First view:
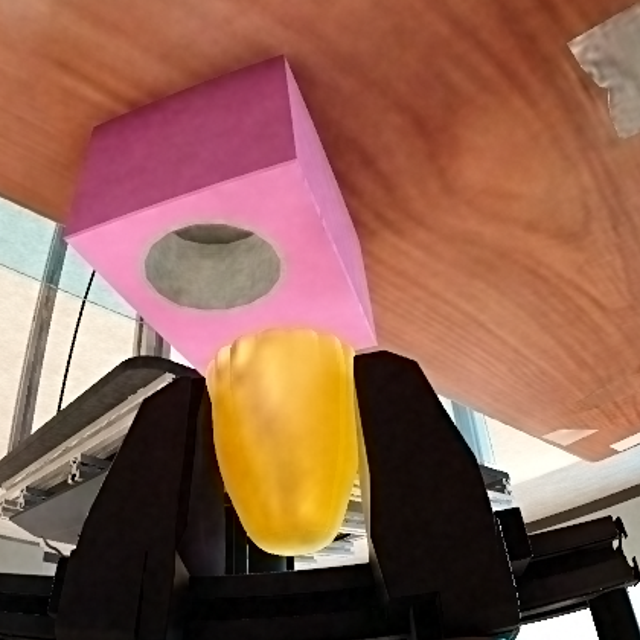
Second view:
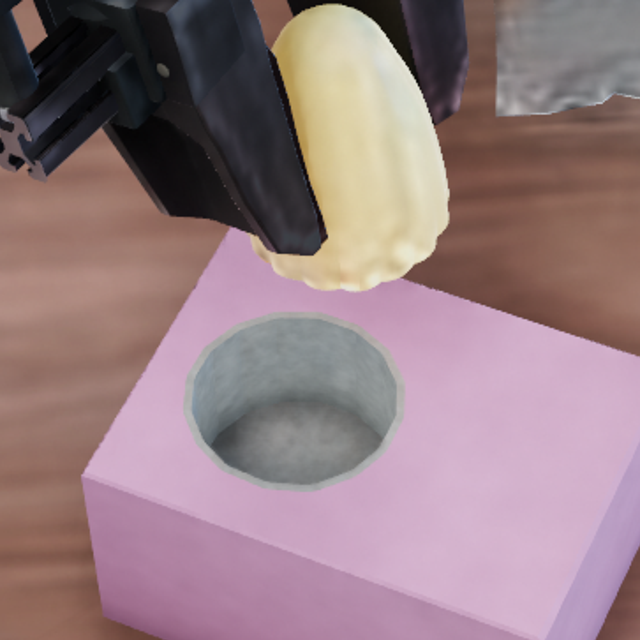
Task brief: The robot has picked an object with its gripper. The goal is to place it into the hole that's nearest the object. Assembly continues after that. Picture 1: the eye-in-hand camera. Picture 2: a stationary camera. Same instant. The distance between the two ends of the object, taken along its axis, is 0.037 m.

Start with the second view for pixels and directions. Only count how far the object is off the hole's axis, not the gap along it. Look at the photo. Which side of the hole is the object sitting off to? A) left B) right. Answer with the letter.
B

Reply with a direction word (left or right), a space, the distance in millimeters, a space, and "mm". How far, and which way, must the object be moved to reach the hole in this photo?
left 9 mm

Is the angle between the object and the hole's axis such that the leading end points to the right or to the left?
Right

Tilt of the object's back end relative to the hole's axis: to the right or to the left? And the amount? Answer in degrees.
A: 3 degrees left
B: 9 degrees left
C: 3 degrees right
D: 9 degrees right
A

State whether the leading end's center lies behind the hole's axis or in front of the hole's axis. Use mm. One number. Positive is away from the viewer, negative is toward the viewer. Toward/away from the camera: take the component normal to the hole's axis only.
+12

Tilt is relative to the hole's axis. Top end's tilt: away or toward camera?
away

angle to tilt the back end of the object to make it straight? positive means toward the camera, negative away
+4°
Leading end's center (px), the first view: (281, 371)
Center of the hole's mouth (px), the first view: (211, 271)
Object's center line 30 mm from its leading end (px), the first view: (291, 514)
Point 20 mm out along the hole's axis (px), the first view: (210, 344)
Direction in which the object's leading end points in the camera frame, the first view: [-0.04, -0.77, 0.63]
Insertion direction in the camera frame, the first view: [-0.04, -0.83, 0.56]
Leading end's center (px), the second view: (346, 217)
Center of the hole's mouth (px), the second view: (294, 399)
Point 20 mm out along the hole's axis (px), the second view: (290, 319)
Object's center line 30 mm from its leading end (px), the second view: (332, 68)
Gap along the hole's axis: 29 mm
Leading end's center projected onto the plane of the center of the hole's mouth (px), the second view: (347, 335)
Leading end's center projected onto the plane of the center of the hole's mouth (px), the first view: (275, 261)
